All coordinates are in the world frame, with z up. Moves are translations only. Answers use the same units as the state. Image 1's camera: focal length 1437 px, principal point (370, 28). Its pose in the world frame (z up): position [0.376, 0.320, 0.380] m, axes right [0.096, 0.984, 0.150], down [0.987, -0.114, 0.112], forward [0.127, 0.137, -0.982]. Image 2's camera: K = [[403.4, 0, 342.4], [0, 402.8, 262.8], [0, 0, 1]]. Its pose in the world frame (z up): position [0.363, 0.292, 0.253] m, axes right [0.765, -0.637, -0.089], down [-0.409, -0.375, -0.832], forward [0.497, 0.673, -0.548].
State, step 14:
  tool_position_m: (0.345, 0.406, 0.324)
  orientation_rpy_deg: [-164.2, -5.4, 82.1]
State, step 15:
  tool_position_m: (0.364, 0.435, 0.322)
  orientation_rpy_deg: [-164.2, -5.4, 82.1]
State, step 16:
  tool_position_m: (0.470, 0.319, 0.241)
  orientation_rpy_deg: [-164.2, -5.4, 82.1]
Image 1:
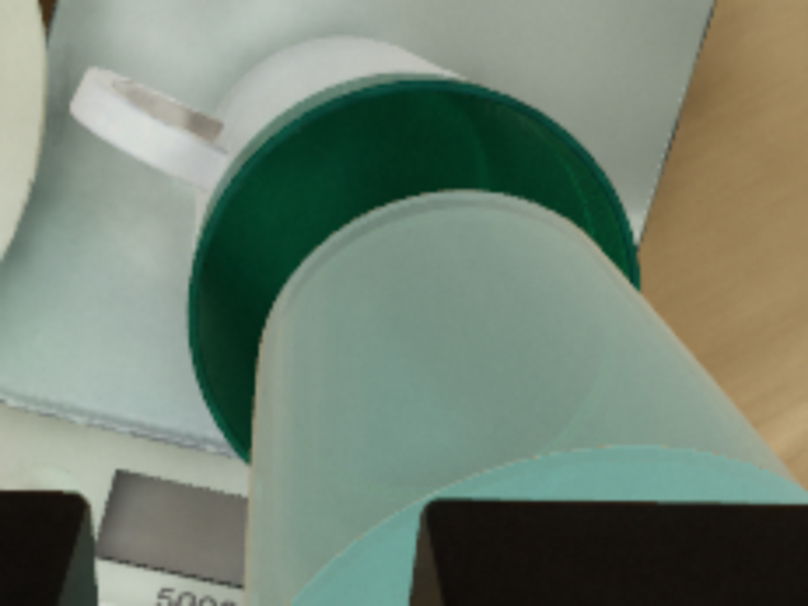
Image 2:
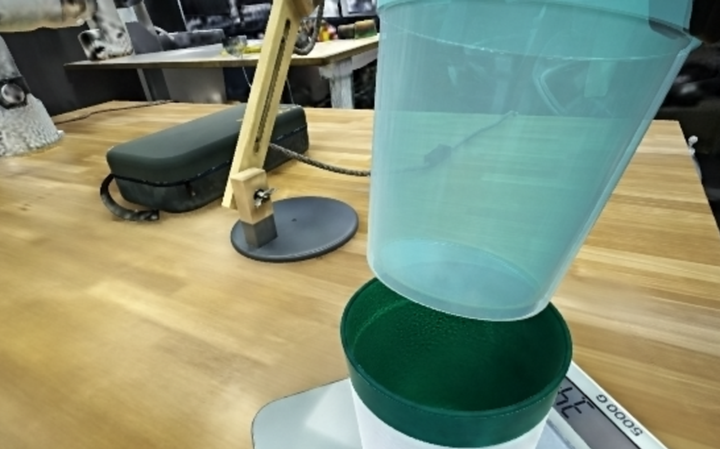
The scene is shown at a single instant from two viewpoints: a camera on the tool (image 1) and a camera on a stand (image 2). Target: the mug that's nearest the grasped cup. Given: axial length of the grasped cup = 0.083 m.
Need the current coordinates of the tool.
(0.470, 0.319, 0.241)

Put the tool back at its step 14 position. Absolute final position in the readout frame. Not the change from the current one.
(0.345, 0.406, 0.324)

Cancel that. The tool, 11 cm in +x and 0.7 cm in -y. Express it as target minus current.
(0.110, -0.007, 0.000)

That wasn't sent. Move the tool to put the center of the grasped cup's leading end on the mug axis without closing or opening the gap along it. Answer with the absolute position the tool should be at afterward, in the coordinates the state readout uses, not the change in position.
(0.470, 0.319, 0.241)
